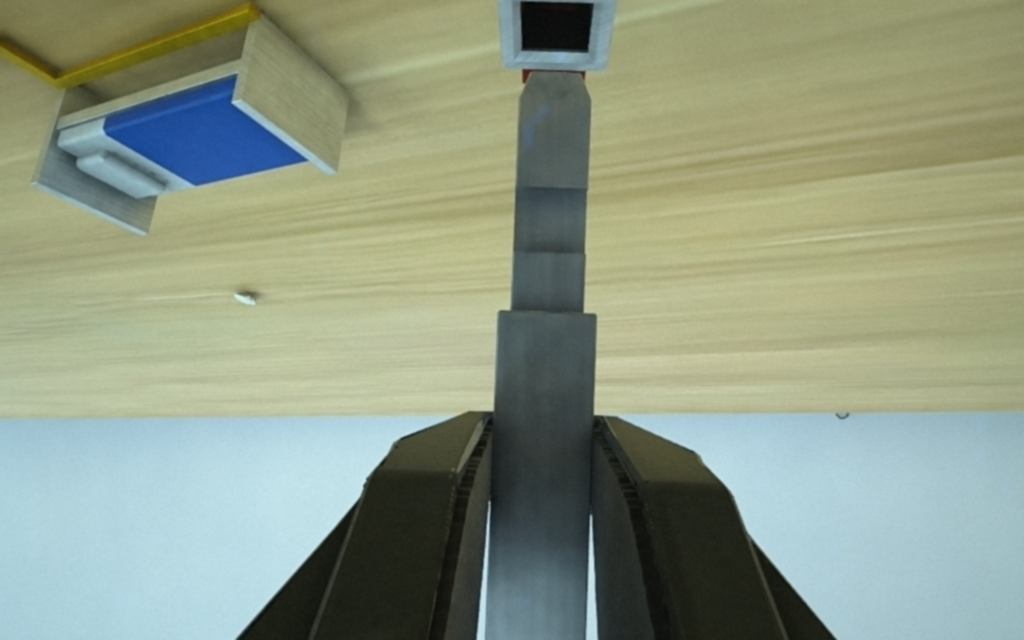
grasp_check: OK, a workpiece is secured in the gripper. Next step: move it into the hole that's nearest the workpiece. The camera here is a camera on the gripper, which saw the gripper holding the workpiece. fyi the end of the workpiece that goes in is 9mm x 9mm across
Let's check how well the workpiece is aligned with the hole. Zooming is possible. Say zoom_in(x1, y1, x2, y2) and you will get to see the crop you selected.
zoom_in(370, 0, 770, 400)
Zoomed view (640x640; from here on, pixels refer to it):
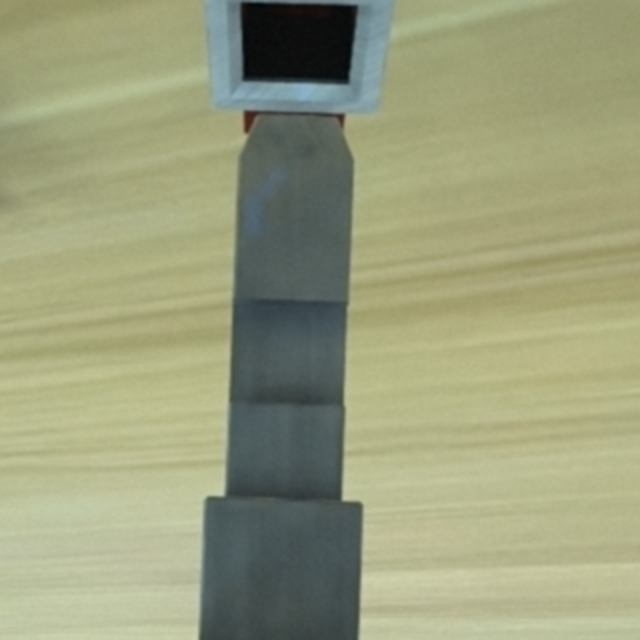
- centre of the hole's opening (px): (296, 54)
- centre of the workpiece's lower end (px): (295, 128)
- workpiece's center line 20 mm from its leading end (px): (286, 374)
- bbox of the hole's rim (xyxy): [234, 6, 364, 97]
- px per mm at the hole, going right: 12.0
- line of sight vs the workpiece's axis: 69 degrees
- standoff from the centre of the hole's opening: 7.3 mm
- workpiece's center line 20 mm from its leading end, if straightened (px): (284, 352)
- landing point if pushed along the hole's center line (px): (299, 54)

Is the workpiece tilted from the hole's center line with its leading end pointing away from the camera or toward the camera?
toward

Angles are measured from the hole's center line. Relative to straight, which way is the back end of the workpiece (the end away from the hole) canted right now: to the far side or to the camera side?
Far side

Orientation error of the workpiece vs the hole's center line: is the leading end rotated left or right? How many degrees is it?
1 degree left

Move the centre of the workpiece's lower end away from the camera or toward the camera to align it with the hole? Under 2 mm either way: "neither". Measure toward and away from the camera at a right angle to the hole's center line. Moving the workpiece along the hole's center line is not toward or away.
neither

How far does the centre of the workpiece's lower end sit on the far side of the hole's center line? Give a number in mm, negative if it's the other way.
0.0

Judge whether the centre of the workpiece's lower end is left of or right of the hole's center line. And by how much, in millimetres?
0.2 mm right

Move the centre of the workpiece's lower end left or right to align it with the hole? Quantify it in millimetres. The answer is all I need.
0.2 mm left
